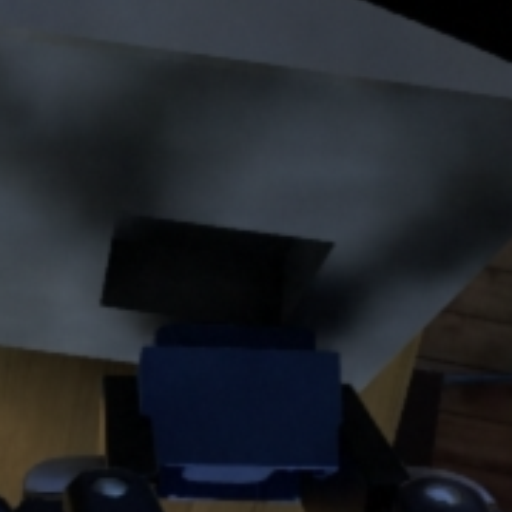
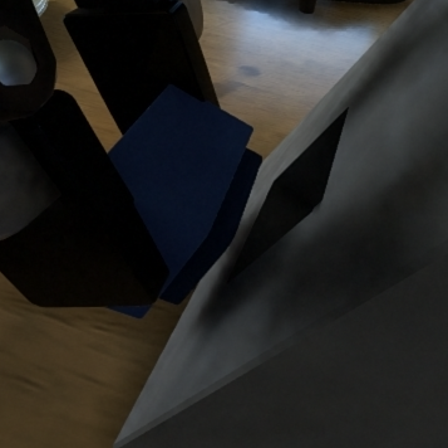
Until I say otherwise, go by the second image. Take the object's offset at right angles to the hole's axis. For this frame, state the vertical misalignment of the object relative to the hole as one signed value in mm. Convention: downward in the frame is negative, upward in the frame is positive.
-14.1 mm
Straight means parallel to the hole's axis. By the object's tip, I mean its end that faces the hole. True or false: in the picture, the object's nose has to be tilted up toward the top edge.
False
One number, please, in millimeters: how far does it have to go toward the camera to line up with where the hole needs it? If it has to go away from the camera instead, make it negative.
+5.9 mm
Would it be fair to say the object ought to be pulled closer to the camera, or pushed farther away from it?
pulled
